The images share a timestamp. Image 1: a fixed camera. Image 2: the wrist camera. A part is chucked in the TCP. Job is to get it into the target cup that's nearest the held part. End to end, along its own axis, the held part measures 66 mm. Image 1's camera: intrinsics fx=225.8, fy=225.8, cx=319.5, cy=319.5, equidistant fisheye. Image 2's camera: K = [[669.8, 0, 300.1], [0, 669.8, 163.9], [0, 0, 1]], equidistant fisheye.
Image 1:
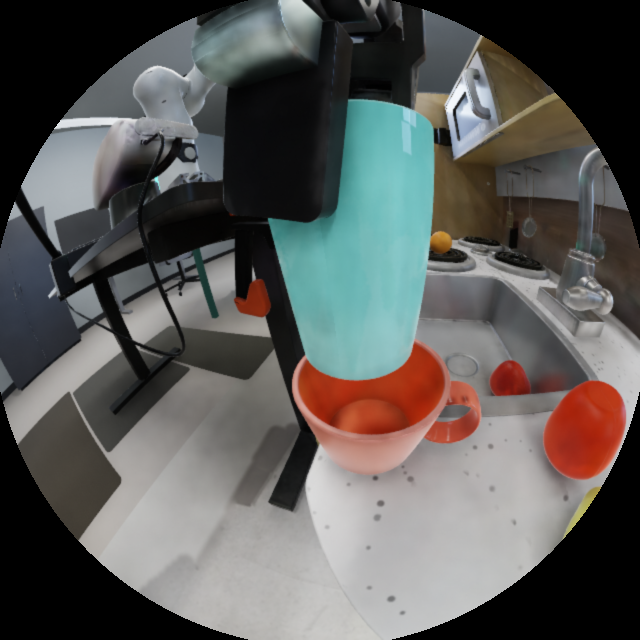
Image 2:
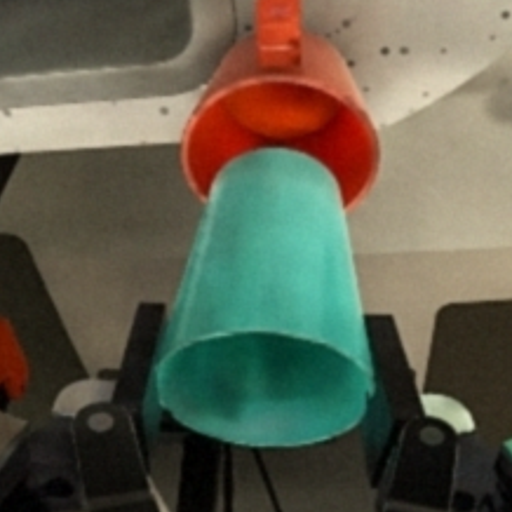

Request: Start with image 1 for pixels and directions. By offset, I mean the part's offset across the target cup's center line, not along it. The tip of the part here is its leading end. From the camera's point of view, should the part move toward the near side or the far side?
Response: Toward the near side.
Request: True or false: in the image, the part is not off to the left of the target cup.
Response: False
